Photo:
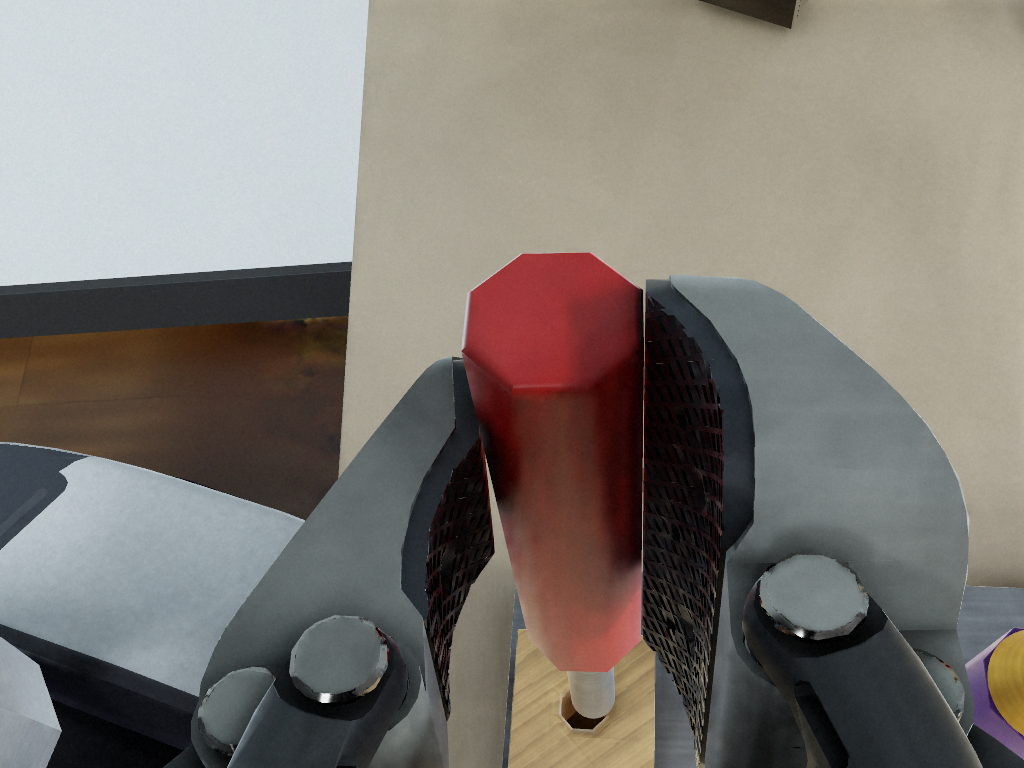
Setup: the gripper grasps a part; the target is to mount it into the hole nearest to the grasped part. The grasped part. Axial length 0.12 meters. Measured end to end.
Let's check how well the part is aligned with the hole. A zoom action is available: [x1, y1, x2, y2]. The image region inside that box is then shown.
[500, 578, 690, 768]
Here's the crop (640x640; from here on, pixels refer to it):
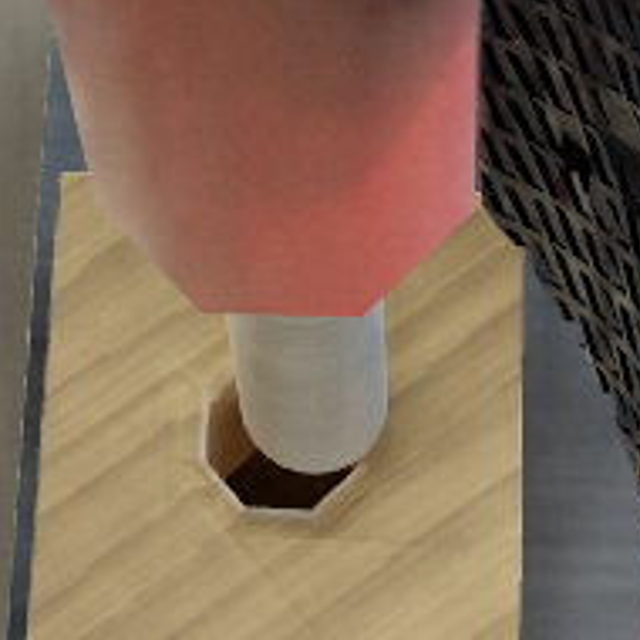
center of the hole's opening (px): x=280, y=420
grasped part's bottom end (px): x=314, y=402
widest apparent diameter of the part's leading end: 148 px
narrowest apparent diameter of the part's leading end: 145 px
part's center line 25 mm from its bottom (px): x=297, y=249
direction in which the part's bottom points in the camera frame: [0.10, 0.57, 0.82]
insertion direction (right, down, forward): [0.09, 0.47, 0.88]
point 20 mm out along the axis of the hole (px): x=270, y=353

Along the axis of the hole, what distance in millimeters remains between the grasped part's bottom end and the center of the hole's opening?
Unclear when looking along the axis: probably 11 to 35 mm. A look from the side would settle it.
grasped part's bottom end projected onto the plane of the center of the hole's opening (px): x=320, y=459
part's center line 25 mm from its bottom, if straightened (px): x=303, y=305

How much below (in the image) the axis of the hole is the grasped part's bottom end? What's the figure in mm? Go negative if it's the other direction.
+2

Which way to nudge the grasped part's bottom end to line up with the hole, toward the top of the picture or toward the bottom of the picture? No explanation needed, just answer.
up

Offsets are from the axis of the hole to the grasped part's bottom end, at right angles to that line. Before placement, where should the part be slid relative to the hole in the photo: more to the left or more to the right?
It should be slid more to the left.

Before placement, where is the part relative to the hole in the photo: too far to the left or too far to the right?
It's too far to the right.

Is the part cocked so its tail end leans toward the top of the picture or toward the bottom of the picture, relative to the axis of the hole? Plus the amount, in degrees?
up, 7 degrees

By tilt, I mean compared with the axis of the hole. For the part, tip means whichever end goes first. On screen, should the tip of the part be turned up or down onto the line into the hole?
up
